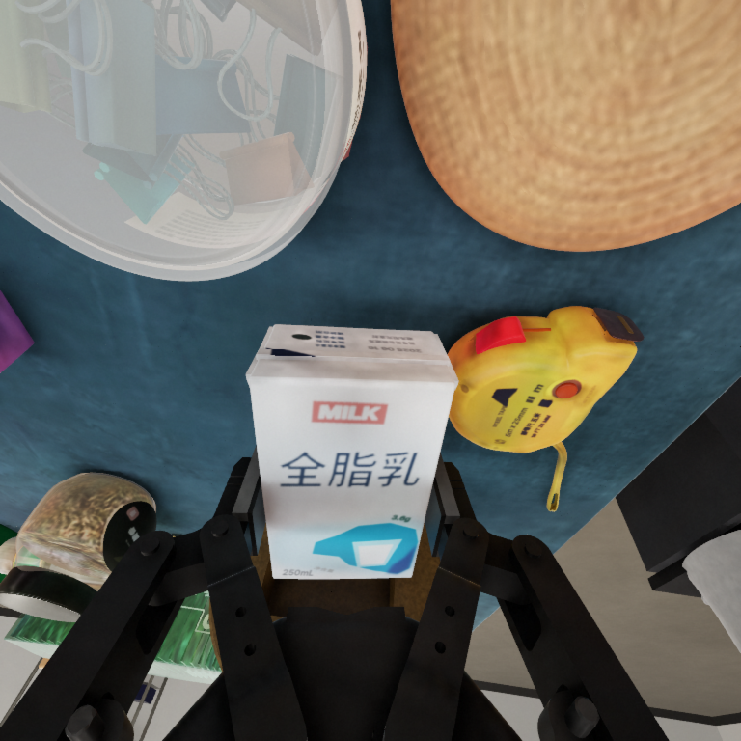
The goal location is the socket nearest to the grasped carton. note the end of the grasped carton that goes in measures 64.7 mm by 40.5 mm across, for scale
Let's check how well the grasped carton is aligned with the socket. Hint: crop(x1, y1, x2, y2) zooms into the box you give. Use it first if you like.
crop(170, 180, 620, 630)
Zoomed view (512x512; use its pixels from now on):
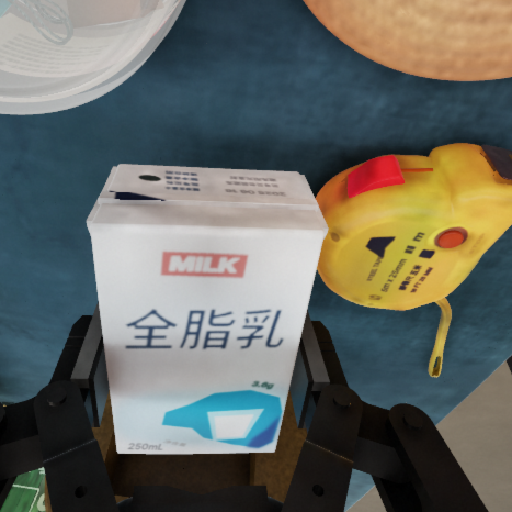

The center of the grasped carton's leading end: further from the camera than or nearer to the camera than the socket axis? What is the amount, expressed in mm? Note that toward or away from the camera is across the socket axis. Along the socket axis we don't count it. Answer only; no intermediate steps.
4.4 mm further

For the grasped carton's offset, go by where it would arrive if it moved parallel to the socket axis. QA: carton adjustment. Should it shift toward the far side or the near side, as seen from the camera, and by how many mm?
Near side, 4.4 mm

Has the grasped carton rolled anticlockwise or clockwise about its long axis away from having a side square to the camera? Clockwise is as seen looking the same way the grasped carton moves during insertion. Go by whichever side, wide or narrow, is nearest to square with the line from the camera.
anticlockwise

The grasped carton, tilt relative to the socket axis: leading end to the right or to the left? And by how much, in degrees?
1 degree left

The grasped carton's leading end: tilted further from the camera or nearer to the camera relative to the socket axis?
nearer

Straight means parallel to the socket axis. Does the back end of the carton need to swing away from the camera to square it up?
No

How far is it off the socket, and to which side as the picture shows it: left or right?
7.0 mm to the right

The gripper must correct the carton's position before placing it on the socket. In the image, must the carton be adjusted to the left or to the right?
To the left

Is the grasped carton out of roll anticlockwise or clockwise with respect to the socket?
anticlockwise
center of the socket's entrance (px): (182, 447)
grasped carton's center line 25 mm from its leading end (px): (200, 371)
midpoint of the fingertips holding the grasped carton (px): (203, 323)
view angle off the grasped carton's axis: 34 degrees
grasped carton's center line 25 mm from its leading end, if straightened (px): (199, 381)
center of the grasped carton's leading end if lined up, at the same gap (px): (182, 420)
